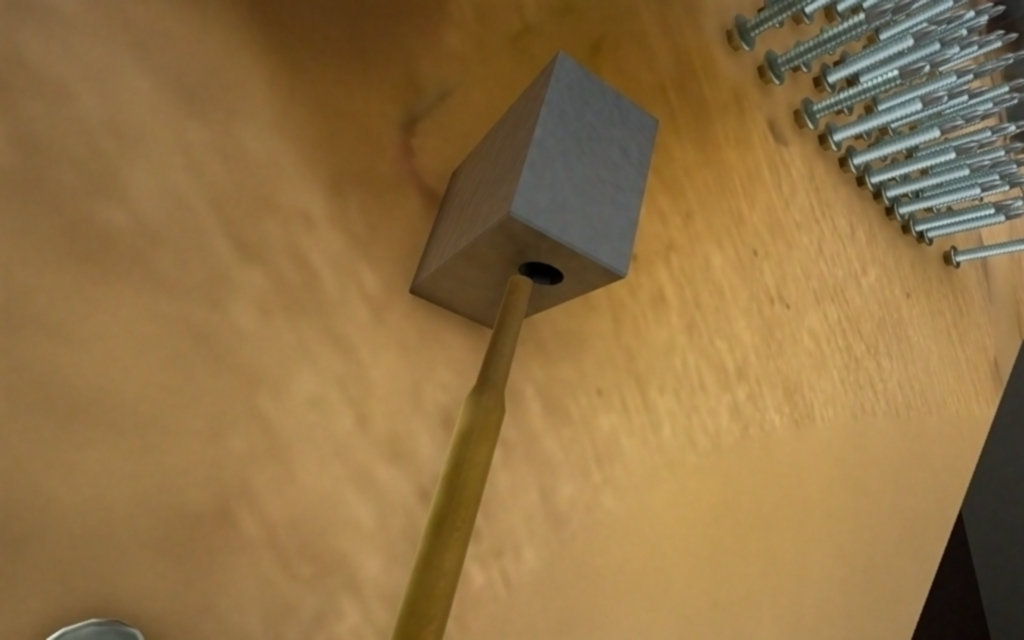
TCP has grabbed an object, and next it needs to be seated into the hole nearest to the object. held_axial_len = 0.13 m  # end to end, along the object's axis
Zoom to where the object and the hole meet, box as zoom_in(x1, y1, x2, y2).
zoom_in(370, 210, 660, 500)
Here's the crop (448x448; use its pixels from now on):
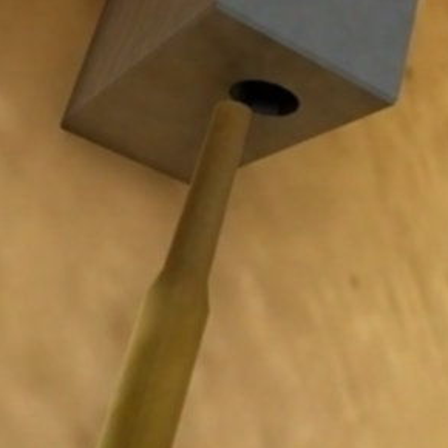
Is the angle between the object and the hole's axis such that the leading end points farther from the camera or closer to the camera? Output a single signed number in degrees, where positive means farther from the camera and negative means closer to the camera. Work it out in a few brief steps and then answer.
Leading end at [234, 107]
20 mm back along its center line: [175, 307]
If it were straight, that would be at [177, 305]
The difference has a component of 3.5 px farther from the camera
At about 2.12 px/mm, that's 3.5 / 2.12 = 1.7 mm
Its rear end leans asin(1.7 / 20) = 5° that way, so its leading end points closer to the camera
So: -5
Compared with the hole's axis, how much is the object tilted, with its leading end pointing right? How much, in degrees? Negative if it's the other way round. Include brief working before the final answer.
Leading end at [234, 107]
20 mm back along its center line: [175, 307]
If it were straight, that would be at [177, 305]
The difference has a component of 1.9 px left
At about 11.18 px/mm, that's 1.9 / 11.18 = 0.2 mm
Its rear end leans asin(0.2 / 20) = 1° that way, so its leading end points right
So: 1
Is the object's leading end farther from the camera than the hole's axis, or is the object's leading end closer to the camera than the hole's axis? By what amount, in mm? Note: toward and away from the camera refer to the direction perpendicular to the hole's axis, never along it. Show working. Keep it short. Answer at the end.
Leading end at [234, 107], hole at [263, 98]
Gap along the axis ≈ 1.8 mm
Pushed straight in, it lands at [238, 91]
Its miss has a component of 0.0 px closer to the camera
Scale that way ≈ 4.53 px/mm
Offset = 0.0 / 4.53 = 0.0 mm
So: 0.0 mm
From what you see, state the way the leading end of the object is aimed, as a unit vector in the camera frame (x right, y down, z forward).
[0.27, -0.92, 0.27]
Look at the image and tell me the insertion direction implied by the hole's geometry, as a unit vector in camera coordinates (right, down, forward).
[0.26, -0.90, 0.35]
